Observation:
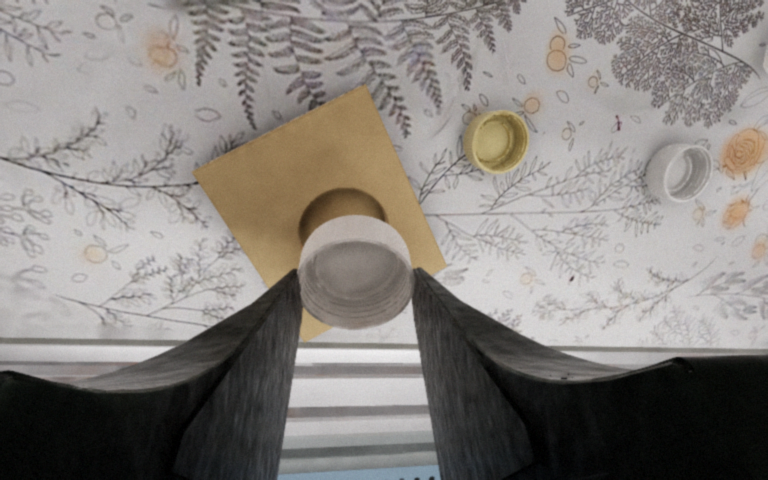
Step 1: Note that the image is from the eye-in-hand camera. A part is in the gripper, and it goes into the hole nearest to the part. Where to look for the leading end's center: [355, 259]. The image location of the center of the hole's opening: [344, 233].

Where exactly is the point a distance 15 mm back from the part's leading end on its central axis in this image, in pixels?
[355, 285]
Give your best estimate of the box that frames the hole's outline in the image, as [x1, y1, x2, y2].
[298, 187, 389, 275]
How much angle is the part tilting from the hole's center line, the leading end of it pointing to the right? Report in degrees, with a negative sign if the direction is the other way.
13
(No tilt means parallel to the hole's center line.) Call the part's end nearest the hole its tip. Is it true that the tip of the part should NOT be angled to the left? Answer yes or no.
no
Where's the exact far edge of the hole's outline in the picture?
[361, 272]
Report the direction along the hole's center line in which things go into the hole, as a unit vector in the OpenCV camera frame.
[-0.21, -0.30, 0.93]
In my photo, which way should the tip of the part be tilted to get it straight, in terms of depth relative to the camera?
Away from the camera
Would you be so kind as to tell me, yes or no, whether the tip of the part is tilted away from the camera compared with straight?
No
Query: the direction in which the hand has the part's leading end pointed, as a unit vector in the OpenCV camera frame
[-0.07, -0.55, 0.83]
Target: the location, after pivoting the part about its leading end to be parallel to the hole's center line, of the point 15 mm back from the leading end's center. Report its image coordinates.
[361, 274]
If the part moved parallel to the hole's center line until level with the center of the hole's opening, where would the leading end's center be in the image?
[345, 234]
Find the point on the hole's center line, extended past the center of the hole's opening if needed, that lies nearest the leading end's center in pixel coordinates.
[355, 257]
